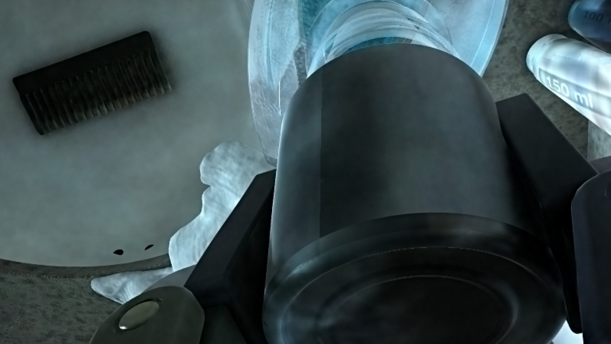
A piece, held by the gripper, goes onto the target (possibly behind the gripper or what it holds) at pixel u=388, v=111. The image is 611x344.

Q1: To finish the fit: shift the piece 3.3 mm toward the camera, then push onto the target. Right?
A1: No. Tilt the piece's back end 14 degrees toward the camera, pivoting on its leading end. Then make that move, and slide it straight on.

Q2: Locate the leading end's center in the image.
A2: (389, 139)

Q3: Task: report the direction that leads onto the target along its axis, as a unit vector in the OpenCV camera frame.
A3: [-0.03, -0.46, 0.89]

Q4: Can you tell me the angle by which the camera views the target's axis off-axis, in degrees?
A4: 21 degrees

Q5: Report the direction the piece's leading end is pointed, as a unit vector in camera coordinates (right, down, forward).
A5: [-0.05, -0.65, 0.76]

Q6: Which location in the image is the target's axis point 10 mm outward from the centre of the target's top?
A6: (391, 129)

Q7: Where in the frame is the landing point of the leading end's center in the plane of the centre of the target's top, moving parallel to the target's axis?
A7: (387, 126)

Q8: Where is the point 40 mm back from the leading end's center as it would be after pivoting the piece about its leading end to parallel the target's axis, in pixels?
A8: (411, 270)
